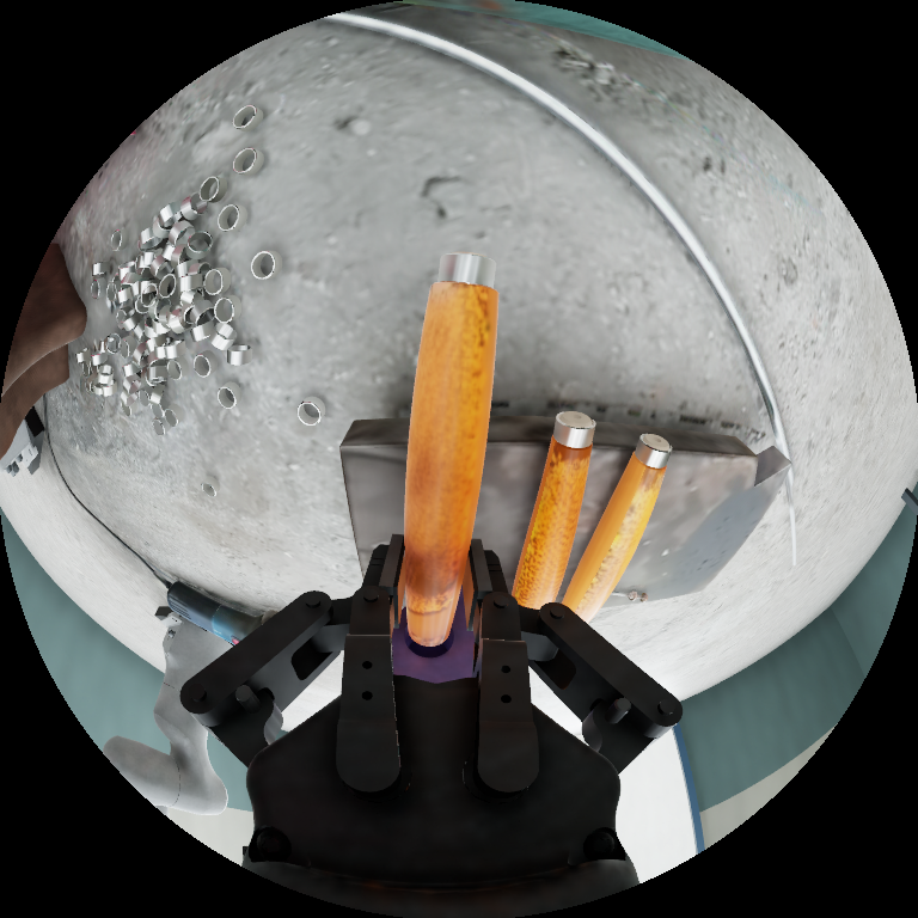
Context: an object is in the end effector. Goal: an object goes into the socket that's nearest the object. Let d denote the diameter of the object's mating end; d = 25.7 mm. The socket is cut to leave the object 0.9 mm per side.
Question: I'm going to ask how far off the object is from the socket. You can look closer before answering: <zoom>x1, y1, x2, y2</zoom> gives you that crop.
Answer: <zoom>350, 500, 540, 690</zoom>
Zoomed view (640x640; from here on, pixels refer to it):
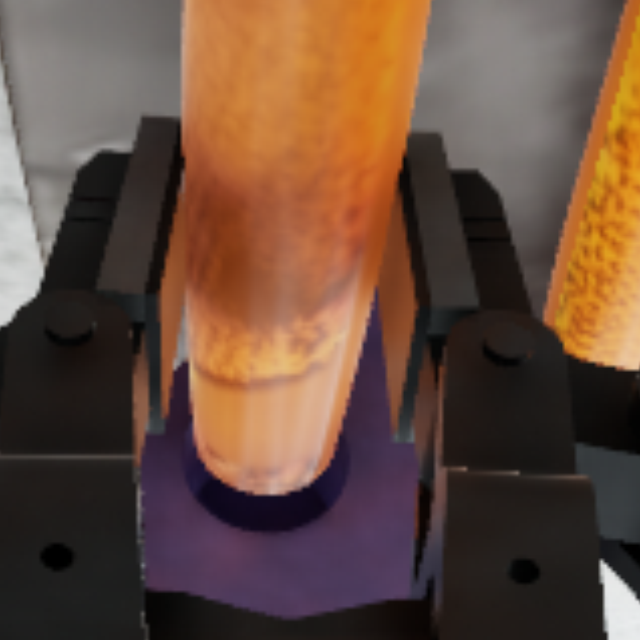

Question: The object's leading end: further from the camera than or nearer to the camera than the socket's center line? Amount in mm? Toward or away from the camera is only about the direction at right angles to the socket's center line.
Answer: 2.0 mm further

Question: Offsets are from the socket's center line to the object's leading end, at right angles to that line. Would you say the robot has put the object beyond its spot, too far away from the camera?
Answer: Yes

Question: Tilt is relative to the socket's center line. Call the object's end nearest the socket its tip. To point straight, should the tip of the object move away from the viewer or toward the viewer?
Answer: away

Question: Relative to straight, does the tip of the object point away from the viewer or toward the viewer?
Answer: toward

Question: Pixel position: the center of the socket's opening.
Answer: (265, 457)

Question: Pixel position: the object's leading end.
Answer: (264, 442)

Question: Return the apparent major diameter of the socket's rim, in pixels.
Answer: 169

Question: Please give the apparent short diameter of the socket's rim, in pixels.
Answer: 146

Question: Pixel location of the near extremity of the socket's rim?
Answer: (259, 532)

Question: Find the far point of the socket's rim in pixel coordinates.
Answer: (272, 386)

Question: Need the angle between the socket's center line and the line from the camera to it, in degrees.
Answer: 24

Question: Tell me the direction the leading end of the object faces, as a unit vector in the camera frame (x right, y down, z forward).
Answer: [-0.11, 0.91, 0.41]

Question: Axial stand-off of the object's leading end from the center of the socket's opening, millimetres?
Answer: 1.7 mm

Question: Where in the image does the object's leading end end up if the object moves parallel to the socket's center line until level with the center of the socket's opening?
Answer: (264, 446)

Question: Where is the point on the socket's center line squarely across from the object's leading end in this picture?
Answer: (266, 453)
